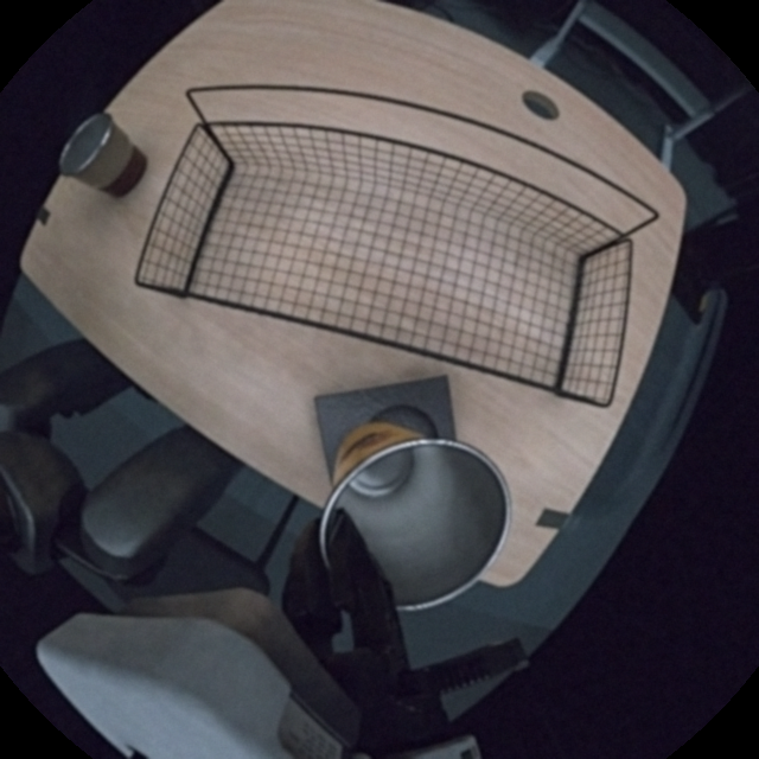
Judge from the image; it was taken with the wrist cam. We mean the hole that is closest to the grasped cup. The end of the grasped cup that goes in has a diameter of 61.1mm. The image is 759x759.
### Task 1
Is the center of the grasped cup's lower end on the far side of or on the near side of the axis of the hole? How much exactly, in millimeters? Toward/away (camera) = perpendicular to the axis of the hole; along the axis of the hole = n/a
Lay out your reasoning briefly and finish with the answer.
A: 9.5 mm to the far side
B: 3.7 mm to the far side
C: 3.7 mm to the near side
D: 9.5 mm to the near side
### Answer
Leading end at (377, 461), hole at (400, 442)
Gap along the axis ≈ 24.9 mm
Pushed straight in, it lands at (376, 452)
Its miss has a component of 4.4 px to the far side
Scale that way ≈ 1.19 px/mm
Offset = 4.4 / 1.19 = 3.7 mm
Answer: B
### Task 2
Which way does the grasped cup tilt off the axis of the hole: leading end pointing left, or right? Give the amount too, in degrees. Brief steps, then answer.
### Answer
Leading end at (377, 461)
50 mm back along its center line: (391, 485)
If it were straight, that would be at (379, 487)
The difference has a component of 12.3 px right
At about 1.71 px/mm, that's 12.3 / 1.71 = 7.2 mm
Its back end leans asin(7.2 / 50) = 8° that way, so its leading end points left
Answer: Left, 8 degrees
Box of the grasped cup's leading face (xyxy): [337, 423, 415, 497]
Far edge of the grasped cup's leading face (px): (385, 496)
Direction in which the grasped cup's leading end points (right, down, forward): [-0.17, -0.04, 0.98]
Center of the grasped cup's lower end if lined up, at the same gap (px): (404, 451)
